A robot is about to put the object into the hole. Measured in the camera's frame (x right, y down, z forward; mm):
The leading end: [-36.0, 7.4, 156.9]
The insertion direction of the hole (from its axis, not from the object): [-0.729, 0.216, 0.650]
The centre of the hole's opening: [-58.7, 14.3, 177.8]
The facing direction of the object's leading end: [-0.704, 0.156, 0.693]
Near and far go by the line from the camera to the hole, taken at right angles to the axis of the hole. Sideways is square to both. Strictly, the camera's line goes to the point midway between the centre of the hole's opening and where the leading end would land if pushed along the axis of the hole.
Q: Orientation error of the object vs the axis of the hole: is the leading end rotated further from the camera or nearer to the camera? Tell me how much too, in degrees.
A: 3° further
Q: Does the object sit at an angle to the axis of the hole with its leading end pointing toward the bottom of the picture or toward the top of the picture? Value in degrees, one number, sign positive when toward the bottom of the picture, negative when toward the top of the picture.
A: -3
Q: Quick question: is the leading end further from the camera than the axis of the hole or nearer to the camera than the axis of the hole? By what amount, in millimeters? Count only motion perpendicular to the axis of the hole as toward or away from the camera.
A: 0.4 mm nearer
